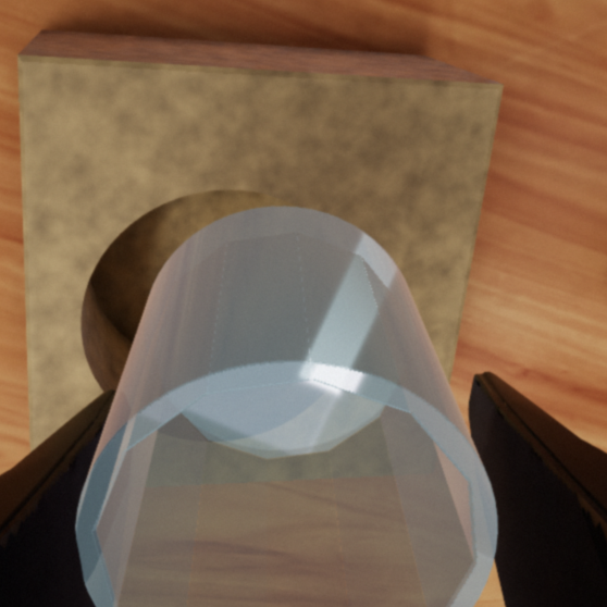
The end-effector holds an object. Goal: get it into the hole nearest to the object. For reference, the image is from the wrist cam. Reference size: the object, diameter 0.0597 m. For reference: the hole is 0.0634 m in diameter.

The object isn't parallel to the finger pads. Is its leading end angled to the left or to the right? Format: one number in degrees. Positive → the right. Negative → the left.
0
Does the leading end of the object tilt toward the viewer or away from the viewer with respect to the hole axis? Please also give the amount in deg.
Away, 3 deg
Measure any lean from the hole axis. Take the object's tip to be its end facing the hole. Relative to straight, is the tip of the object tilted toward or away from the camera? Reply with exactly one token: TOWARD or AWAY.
AWAY
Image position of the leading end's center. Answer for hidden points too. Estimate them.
(280, 335)
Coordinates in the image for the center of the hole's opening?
(224, 323)
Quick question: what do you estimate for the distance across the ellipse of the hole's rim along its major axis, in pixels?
280 px
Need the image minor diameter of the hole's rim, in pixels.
248 px
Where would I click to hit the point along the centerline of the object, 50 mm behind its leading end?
(285, 477)
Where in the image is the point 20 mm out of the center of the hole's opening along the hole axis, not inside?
(235, 366)
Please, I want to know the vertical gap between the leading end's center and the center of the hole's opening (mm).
9 mm
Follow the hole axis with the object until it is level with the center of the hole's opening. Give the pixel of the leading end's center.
(273, 318)
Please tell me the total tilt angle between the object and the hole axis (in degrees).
10 deg
